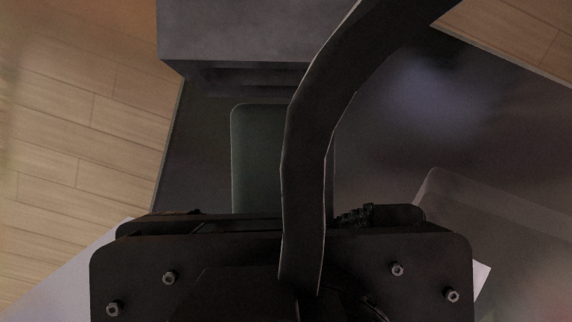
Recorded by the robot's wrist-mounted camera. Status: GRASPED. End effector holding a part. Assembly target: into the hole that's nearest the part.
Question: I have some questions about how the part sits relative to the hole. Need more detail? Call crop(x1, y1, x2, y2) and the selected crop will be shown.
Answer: crop(80, 0, 380, 300)
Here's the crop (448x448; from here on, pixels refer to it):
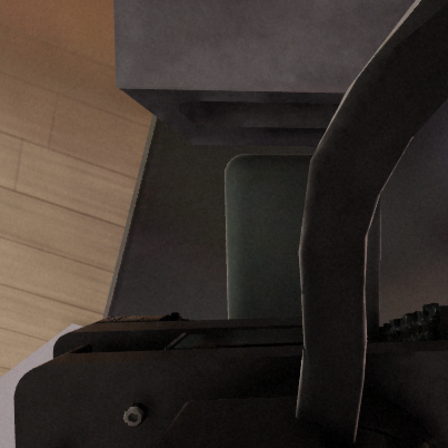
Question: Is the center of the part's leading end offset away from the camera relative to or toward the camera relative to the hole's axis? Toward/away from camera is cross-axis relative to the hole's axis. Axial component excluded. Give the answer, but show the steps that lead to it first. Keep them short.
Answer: Leading end at (303,156), hole at (271,116)
Gap along the axis ≈ 13.7 mm
Pushed straight in, it lands at (303,124)
Its miss has a component of 7.5 px away from the camera
Scale that way ≈ 0.74 px/mm
Offset = 7.5 / 0.74 = 10.1 mm
=> away
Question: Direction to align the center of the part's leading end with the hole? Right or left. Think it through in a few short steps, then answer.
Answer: Leading end at (303,156), hole at (271,116)
Gap along the axis ≈ 13.7 mm
Pushed straight in, it lands at (303,124)
Its miss has a component of 32.6 px right
Scale that way ≈ 2.37 px/mm
Offset = 32.6 / 2.37 = 13.8 mm
=> left
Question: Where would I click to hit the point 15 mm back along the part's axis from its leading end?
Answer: (303,190)
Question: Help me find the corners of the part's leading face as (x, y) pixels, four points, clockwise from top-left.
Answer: (232,151), (374,152), (365,160), (240,160)
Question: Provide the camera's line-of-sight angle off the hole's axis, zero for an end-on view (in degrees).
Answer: 72°
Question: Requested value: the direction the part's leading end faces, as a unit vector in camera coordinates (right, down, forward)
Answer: [0.00, -1.00, -0.08]
